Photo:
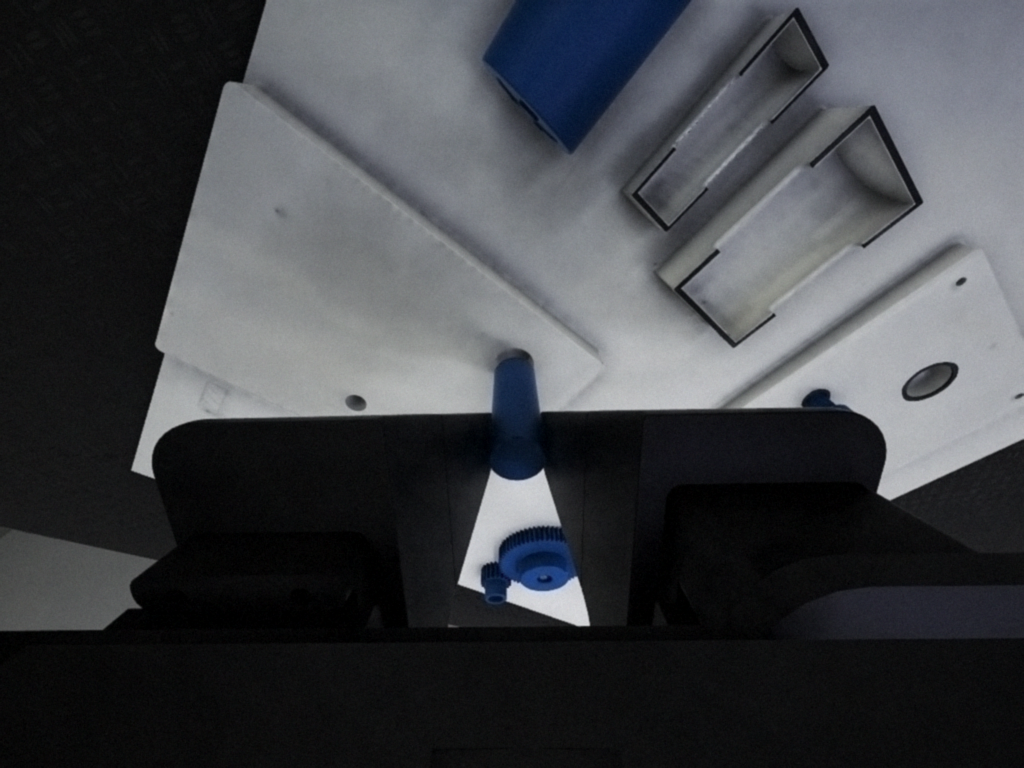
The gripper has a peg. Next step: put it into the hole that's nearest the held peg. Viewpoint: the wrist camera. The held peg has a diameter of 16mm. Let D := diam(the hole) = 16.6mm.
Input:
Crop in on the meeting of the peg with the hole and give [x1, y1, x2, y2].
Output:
[390, 280, 610, 500]
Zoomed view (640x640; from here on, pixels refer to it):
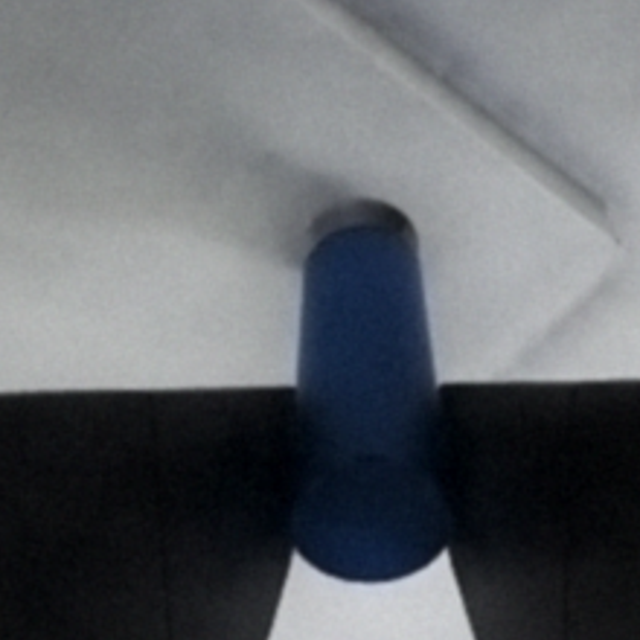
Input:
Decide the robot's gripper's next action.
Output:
Swing the peg's rear end 5 degrees to the far side, pivoting on its leading end. Move the peg 2.3 mm to the far side. Then slide it straight in.
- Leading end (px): [362, 277]
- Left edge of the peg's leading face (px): [303, 280]
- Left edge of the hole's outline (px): [301, 253]
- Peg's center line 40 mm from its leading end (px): [368, 466]
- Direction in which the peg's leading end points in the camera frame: [-0.01, -0.50, 0.87]
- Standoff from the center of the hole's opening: 10.5 mm
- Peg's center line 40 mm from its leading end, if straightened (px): [372, 493]
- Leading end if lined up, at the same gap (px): [362, 291]
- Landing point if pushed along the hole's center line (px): [360, 236]
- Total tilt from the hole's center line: 5 degrees
